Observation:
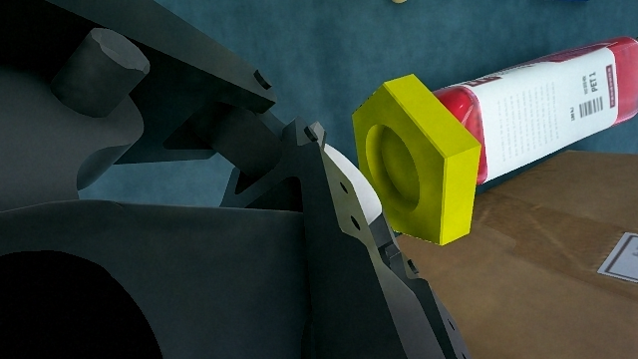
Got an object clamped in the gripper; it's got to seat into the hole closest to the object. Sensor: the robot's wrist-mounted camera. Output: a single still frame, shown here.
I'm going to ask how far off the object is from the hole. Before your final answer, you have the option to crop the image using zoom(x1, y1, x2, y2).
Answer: zoom(310, 40, 490, 220)
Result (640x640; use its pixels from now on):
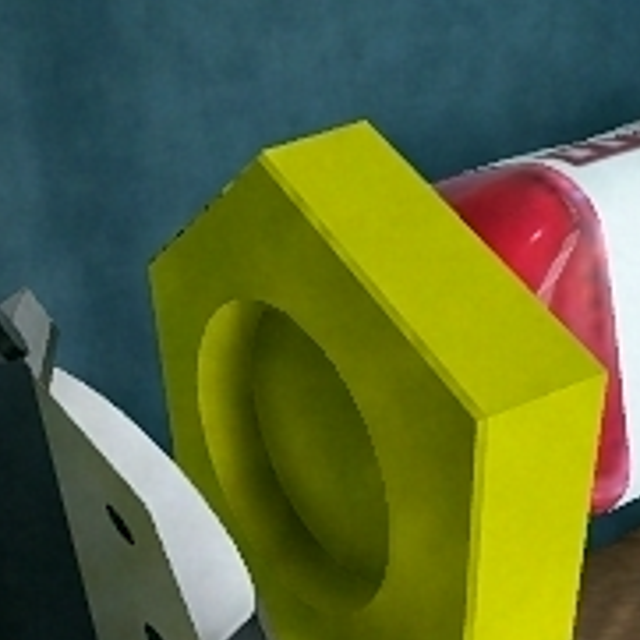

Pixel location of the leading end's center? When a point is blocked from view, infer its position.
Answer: [127, 494]

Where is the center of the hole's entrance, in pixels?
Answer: [279, 459]

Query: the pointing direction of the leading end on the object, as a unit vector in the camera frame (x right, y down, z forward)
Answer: [0.73, -0.65, 0.20]

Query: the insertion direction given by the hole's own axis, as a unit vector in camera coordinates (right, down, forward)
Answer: [0.92, -0.34, 0.19]

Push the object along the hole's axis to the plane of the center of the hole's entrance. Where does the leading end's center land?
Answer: [272, 440]

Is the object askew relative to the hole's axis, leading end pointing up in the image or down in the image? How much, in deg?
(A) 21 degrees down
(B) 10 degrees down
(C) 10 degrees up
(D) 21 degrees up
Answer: D

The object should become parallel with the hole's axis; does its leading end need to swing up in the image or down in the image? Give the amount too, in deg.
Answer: 21 degrees down
